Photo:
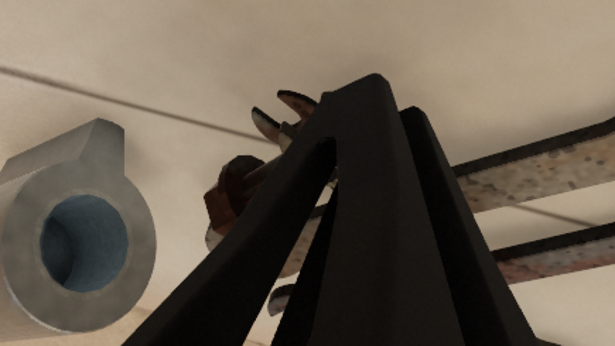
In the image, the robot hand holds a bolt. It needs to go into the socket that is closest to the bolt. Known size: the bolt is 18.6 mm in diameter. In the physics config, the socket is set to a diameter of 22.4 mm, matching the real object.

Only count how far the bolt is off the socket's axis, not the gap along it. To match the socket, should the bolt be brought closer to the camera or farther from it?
Closer
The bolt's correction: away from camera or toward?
Toward the camera.
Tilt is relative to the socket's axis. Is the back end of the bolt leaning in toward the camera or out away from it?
away
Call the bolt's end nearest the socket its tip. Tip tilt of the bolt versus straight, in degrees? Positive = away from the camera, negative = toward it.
-5.1°
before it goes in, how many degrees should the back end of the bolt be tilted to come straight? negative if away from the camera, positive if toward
+5.1°
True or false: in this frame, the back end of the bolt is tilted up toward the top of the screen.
True
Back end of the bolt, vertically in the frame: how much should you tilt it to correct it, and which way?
12.4°, down
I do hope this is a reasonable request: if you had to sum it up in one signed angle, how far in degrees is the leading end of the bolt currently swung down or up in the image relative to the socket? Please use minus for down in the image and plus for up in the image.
-12.4°
